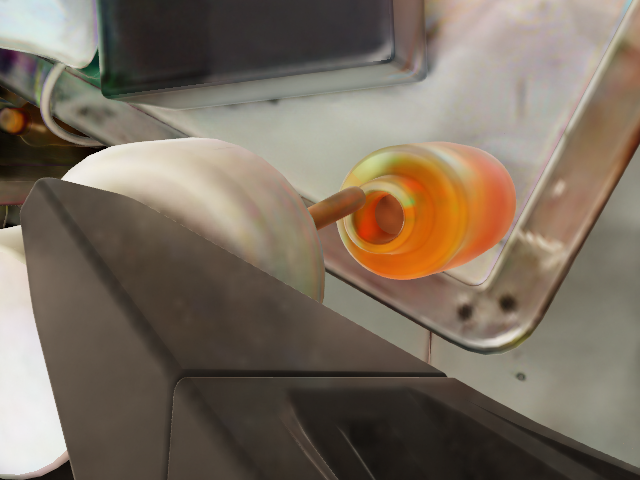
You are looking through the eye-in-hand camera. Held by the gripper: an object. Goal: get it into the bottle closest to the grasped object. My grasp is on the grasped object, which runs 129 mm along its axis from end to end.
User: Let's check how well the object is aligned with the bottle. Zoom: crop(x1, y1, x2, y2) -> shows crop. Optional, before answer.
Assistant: crop(270, 120, 440, 290)
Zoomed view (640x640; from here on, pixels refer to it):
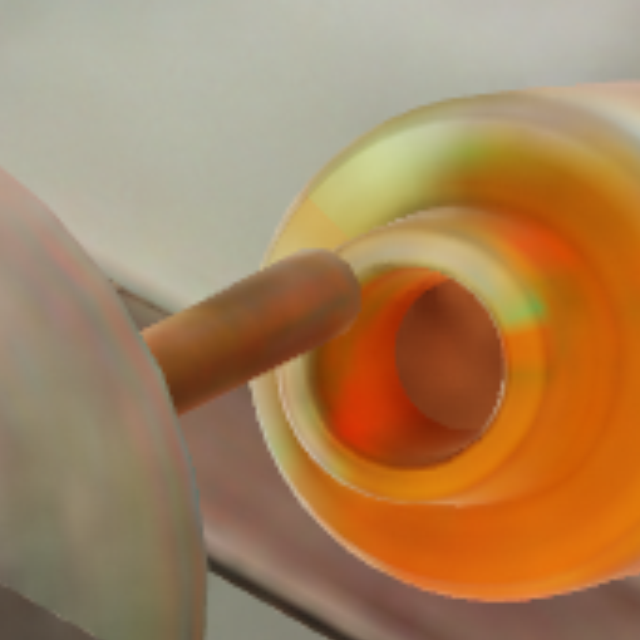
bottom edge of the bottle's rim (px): [419, 466]
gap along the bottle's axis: 4.3 mm
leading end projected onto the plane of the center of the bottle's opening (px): [340, 291]

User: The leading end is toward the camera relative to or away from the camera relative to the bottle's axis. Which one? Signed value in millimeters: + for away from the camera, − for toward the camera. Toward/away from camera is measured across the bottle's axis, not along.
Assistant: 4.2

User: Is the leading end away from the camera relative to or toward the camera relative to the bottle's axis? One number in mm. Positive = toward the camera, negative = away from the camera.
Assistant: -4.2

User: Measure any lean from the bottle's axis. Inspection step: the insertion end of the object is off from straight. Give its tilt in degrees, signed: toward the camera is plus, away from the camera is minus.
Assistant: -5°

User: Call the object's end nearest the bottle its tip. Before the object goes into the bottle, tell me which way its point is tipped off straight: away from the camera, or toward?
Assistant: Away

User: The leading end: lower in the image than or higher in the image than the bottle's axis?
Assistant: higher
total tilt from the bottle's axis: 7°
